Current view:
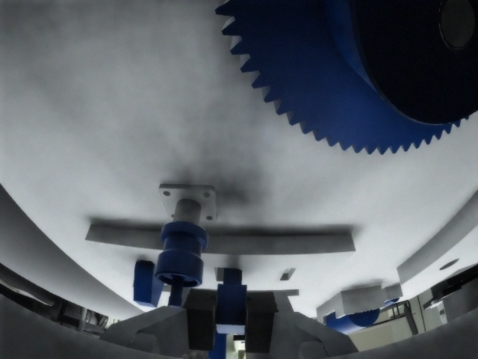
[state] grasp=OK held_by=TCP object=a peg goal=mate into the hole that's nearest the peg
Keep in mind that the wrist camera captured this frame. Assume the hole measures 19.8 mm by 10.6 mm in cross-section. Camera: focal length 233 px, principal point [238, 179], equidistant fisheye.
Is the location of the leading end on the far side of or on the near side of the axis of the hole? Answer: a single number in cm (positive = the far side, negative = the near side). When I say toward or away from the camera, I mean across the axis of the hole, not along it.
-0.31

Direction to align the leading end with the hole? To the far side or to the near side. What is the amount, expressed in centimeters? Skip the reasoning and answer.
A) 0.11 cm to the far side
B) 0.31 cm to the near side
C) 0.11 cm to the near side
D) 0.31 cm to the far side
D

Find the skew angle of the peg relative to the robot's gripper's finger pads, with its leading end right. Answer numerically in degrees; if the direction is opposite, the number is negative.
-0.1

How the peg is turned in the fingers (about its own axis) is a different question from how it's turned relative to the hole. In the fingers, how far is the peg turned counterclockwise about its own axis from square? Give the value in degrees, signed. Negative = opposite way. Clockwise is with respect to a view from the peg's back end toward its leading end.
0.4

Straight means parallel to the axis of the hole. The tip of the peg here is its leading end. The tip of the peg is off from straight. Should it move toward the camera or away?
toward

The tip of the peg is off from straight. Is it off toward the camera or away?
away

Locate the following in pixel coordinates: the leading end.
[233, 275]

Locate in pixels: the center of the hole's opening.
[226, 275]

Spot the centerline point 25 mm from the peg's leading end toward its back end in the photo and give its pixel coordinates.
[230, 328]

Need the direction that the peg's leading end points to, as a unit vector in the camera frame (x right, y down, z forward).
[0.03, -0.67, 0.74]

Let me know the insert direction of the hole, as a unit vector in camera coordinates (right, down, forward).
[0.02, -0.73, 0.68]

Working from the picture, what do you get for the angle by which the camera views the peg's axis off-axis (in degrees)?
66.1°

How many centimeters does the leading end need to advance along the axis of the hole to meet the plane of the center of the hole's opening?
0.11 cm

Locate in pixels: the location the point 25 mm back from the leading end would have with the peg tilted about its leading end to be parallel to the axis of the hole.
[231, 329]

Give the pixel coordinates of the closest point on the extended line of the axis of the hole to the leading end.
[226, 277]

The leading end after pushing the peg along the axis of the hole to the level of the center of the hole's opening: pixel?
[233, 273]
